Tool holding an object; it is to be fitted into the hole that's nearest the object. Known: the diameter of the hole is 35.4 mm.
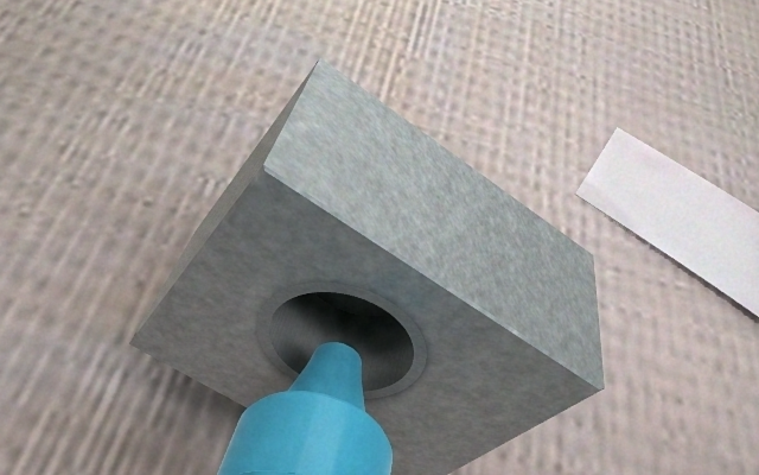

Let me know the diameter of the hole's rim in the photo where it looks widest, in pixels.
148 px
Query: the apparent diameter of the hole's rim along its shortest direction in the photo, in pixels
94 px
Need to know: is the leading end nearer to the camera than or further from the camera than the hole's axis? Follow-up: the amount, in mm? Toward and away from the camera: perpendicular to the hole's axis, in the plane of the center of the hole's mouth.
Further, 1.9 mm
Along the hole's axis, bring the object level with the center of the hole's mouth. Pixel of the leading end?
(340, 350)
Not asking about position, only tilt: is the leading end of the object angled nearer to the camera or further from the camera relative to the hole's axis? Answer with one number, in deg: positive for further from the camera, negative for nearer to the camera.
+5
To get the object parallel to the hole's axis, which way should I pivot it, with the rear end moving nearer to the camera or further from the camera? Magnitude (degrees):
Further, 5°
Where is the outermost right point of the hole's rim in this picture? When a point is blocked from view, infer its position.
(411, 365)
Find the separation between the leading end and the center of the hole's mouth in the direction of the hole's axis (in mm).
2.0 mm
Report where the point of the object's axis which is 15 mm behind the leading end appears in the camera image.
(325, 406)
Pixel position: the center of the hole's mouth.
(340, 345)
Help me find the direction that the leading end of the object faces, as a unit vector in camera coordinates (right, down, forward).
[0.15, -0.59, 0.80]
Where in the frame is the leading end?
(338, 356)
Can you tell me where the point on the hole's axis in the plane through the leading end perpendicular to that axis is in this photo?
(338, 351)
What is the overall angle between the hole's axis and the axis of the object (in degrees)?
5°
